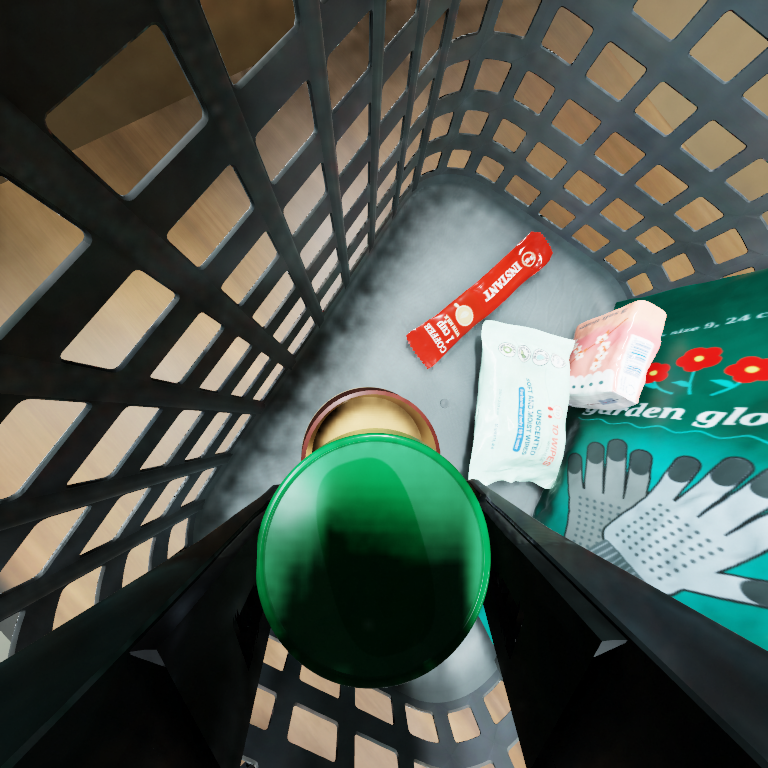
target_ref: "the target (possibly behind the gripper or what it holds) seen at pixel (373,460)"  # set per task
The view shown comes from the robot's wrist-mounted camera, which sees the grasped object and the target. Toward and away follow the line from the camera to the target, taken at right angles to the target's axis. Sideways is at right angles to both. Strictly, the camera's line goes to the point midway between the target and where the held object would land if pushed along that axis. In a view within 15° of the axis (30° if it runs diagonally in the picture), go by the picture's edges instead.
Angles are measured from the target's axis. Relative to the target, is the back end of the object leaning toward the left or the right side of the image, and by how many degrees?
Toward the left side, 6.2 degrees
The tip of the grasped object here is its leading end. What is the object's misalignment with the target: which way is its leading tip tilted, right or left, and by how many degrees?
Right, 6.2 degrees
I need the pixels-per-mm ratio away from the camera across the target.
2.4
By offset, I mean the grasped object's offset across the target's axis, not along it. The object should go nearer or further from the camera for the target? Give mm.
Nearer, 18 mm.
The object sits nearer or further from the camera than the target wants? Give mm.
Further, 18 mm.
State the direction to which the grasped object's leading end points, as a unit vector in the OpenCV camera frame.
[-0.03, 0.13, 0.99]
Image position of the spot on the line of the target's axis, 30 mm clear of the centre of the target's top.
(385, 480)
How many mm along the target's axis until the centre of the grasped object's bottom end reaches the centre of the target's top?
Hard to tell from nearly end-on: about 8 to 19 mm. A look from the side would settle it.
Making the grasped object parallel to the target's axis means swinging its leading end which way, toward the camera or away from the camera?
Toward
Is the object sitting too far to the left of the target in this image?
Yes
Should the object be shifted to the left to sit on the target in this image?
No
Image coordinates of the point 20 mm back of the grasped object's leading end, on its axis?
(374, 552)
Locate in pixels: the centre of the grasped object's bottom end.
(375, 521)
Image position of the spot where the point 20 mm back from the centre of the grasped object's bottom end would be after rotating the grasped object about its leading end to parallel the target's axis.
(383, 553)
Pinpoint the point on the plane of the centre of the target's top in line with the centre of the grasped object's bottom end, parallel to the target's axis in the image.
(371, 509)
